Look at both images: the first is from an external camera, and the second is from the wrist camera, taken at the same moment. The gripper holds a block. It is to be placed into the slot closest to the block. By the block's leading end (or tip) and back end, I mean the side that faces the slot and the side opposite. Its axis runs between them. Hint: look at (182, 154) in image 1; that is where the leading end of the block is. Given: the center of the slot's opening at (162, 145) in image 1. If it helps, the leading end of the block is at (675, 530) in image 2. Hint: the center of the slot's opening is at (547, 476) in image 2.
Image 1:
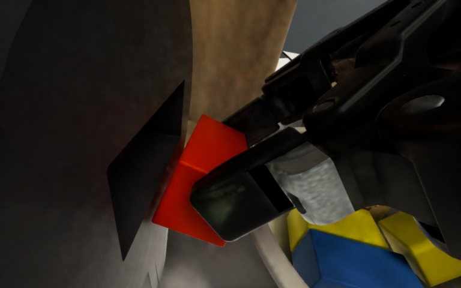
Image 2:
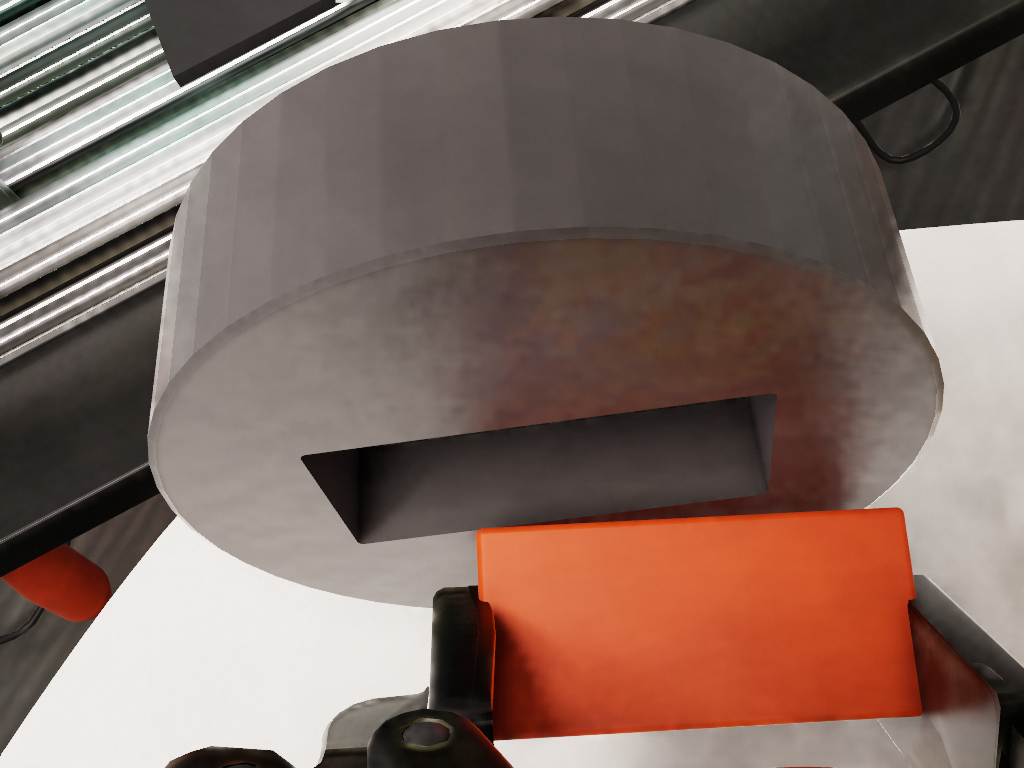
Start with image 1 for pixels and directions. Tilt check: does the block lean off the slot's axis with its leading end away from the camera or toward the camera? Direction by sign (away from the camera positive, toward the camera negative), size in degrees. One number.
-7
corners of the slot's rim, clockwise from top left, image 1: (184, 78), (180, 137), (123, 263), (105, 168)
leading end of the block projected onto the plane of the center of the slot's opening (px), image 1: (173, 152)
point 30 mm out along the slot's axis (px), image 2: (567, 688)
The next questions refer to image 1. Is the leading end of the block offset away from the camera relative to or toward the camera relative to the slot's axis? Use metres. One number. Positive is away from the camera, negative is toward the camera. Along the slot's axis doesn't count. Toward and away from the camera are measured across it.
0.0224
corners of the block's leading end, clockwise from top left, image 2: (475, 527), (905, 505), (845, 533), (476, 552)
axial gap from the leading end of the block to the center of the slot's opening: 0.0041 m
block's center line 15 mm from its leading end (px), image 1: (212, 167)
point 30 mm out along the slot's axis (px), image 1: (248, 159)
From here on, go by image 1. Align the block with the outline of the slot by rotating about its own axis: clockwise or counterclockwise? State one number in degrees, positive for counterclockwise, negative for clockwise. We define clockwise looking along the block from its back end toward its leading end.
9
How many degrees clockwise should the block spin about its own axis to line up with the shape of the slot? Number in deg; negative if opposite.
-9
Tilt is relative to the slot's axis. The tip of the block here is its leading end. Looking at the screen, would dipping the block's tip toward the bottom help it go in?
Yes
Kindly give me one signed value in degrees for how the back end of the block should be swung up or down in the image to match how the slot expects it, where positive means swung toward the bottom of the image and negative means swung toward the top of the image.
-14°
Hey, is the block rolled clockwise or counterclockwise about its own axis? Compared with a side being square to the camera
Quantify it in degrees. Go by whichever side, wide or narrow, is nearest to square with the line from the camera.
counterclockwise, 28°
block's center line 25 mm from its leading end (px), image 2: (692, 706)
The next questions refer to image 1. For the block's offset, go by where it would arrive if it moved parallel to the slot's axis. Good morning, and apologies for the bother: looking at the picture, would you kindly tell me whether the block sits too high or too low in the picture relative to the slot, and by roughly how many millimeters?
Too low, by 2.2 mm
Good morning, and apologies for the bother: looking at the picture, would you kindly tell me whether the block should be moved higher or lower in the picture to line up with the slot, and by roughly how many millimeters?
Higher, by 2.2 mm
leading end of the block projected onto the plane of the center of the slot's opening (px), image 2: (672, 505)
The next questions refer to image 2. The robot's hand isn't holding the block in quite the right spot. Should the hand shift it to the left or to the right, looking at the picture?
It should shift it to the left.
